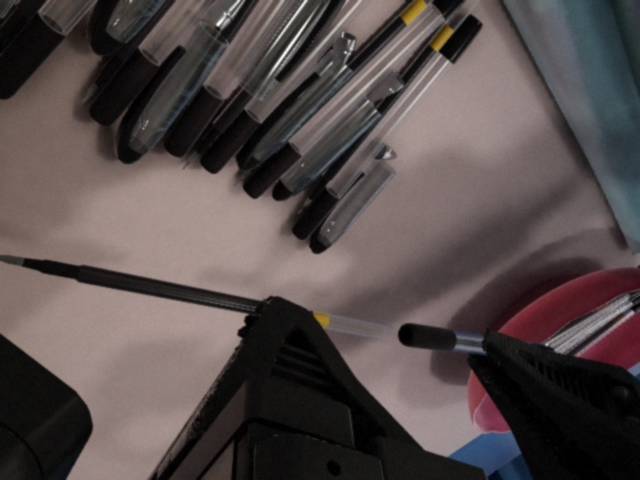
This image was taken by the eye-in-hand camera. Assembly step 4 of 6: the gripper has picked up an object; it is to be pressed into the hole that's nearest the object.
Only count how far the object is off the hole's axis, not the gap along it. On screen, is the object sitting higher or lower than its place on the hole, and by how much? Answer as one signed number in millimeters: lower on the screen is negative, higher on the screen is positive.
-0.7 mm

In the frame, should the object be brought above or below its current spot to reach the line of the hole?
Above

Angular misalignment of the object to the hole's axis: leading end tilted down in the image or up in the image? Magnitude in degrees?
1° down

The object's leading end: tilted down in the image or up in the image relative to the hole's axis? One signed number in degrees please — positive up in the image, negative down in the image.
-1

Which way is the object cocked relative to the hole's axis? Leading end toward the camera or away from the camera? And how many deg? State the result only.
5° toward

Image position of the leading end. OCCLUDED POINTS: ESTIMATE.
(390, 333)

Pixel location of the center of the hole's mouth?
(405, 334)

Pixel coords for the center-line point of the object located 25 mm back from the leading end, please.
(338, 323)

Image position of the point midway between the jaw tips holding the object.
(285, 309)

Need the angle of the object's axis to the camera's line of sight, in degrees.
48

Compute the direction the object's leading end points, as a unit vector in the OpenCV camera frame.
[0.81, 0.24, 0.54]

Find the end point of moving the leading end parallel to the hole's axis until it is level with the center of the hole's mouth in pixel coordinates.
(405, 336)

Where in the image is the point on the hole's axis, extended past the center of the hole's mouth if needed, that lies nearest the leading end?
(390, 331)

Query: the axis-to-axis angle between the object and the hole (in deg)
5
